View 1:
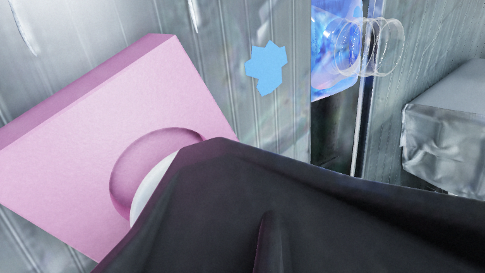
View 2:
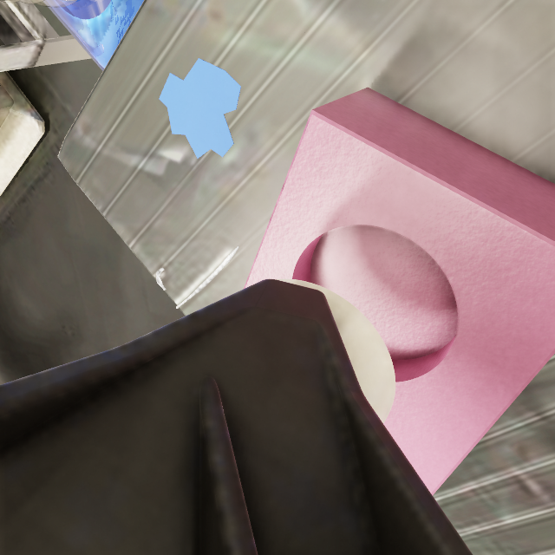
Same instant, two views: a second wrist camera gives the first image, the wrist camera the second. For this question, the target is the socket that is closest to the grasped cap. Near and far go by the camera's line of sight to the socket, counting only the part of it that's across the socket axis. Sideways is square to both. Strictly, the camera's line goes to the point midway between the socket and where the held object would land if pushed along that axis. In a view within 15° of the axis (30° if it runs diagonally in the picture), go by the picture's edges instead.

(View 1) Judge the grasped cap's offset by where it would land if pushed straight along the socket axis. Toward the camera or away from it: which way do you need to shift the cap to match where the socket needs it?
Away
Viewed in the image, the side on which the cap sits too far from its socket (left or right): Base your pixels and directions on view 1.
Right
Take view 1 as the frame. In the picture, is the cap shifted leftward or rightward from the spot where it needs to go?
It's shifted rightward.
